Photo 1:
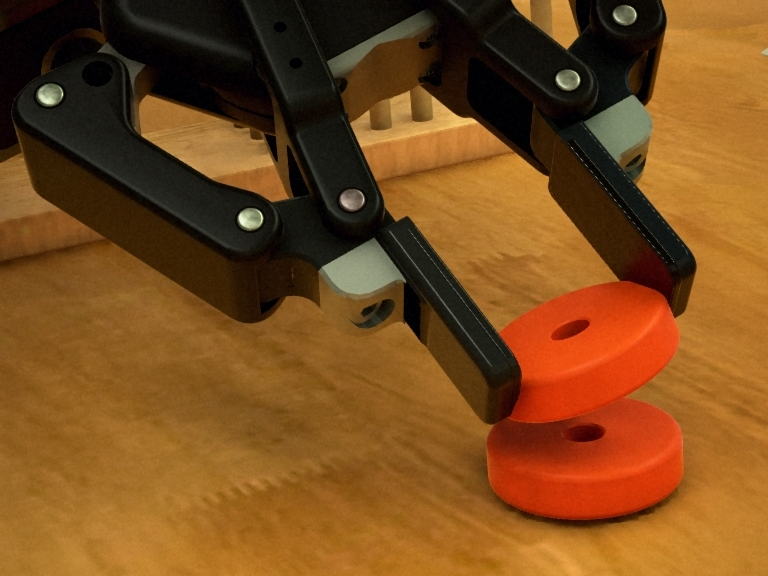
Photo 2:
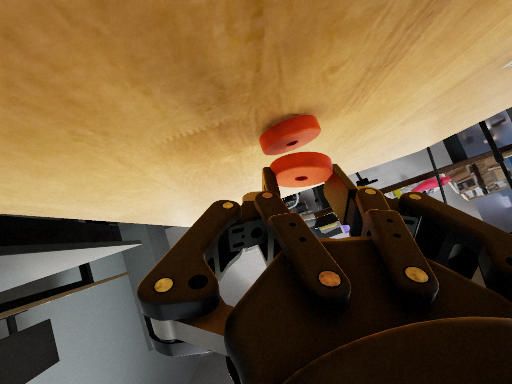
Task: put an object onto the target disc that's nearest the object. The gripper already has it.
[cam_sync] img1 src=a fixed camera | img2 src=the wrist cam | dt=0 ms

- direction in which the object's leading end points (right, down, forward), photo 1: [0.39, 0.86, 0.32]
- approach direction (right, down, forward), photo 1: [0.08, 0.93, 0.36]
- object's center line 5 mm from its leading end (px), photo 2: [300, 171]
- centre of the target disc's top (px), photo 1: [583, 432]
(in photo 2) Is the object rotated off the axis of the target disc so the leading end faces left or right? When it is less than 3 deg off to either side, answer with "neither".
right
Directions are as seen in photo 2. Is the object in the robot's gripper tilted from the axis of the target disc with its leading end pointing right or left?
right
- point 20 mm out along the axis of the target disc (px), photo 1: [579, 336]
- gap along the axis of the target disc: 13.2 mm
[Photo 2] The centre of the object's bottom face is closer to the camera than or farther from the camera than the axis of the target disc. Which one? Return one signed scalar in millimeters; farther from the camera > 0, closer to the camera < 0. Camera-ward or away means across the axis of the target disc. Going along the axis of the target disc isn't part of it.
+1.9
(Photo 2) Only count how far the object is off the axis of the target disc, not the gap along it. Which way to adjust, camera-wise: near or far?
Near.
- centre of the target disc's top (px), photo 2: [292, 143]
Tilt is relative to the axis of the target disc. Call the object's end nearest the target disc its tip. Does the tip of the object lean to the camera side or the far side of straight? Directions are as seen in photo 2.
It leans to the far side, by 13°.
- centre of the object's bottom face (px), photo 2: [299, 164]
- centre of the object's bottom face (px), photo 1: [587, 371]
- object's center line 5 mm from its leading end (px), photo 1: [578, 349]
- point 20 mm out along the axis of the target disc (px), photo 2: [303, 173]
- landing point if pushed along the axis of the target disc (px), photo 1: [590, 435]
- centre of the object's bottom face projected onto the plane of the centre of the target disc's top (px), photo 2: [292, 144]
